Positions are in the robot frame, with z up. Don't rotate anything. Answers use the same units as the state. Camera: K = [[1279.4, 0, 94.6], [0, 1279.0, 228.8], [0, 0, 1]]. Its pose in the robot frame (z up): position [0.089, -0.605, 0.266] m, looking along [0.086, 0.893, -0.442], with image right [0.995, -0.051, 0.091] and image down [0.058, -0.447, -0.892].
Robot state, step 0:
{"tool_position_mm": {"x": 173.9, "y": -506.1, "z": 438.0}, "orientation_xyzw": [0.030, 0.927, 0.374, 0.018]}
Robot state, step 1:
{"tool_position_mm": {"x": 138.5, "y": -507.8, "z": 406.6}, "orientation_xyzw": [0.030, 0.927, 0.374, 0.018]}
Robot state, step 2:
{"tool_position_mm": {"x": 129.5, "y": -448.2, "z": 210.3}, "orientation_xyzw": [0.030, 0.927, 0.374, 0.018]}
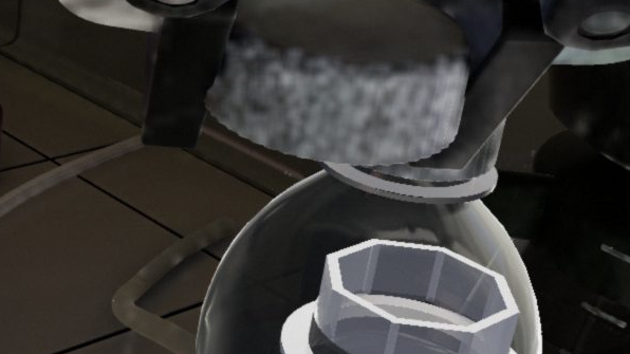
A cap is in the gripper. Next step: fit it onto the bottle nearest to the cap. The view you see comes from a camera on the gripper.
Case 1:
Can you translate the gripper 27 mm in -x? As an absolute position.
{"x": 102.5, "y": -448.2, "z": 210.3}
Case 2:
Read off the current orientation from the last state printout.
[0.030, 0.927, 0.374, 0.018]
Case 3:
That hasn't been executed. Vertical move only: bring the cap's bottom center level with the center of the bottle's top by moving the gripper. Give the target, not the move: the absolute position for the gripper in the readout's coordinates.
{"x": 129.5, "y": -448.2, "z": 188.2}
